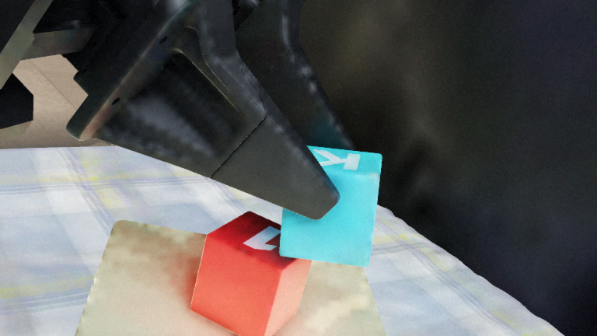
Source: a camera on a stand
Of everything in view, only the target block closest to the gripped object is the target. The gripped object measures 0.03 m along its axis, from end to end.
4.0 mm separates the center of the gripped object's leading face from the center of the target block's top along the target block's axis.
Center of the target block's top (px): [264, 237]
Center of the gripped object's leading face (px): [328, 245]
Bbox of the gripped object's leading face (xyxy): [278, 225, 373, 268]
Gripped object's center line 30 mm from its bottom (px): [336, 160]
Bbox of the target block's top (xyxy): [205, 209, 319, 270]
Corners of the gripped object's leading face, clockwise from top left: [293, 225], [373, 235], [368, 268], [278, 256]
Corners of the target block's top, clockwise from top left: [205, 234], [248, 209], [319, 240], [282, 270]
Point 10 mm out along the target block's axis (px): [270, 211]
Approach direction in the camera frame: [-0.24, 0.90, 0.35]
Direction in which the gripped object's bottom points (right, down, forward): [-0.07, 0.95, 0.29]
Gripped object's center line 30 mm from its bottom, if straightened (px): [352, 165]
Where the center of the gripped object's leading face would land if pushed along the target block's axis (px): [325, 255]
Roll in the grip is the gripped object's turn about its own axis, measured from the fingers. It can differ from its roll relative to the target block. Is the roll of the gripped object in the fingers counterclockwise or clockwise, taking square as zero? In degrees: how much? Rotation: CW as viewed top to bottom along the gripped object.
Counterclockwise, 10°
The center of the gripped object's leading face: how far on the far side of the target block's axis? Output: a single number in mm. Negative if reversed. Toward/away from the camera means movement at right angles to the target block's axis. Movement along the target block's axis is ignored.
-0.7
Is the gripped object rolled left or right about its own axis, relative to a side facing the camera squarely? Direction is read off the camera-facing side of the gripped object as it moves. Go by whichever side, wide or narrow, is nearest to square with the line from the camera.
Left
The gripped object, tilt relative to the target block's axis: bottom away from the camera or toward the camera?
Toward
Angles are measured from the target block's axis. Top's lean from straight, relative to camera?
3° away from the camera.
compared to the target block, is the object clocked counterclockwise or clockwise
counterclockwise
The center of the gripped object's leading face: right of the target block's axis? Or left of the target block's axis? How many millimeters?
Right, 22.0 mm
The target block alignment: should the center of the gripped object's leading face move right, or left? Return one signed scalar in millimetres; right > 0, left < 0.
-22.0
